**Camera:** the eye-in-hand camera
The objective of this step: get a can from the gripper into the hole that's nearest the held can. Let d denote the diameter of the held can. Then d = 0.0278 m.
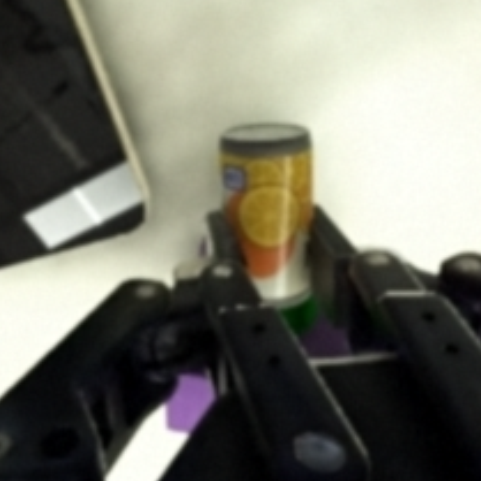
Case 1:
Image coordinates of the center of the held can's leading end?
[267, 288]

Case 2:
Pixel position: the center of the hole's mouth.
[266, 303]

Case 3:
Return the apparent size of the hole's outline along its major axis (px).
90

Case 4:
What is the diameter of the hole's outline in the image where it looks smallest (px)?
60

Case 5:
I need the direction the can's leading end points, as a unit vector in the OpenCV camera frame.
[0.07, 0.96, 0.28]

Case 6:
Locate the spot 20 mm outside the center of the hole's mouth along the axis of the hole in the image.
[269, 254]

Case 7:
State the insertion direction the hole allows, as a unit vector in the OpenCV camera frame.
[0.05, 0.87, 0.49]

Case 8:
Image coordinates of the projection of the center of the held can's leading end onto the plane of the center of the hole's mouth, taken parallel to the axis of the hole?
[266, 304]

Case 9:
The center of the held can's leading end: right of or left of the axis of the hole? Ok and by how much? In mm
0 mm

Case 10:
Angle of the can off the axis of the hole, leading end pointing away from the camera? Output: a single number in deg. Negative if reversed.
-12

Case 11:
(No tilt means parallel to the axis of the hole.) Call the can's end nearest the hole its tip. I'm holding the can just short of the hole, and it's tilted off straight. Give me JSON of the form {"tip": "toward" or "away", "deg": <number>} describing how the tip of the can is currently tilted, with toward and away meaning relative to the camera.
{"tip": "toward", "deg": 12}
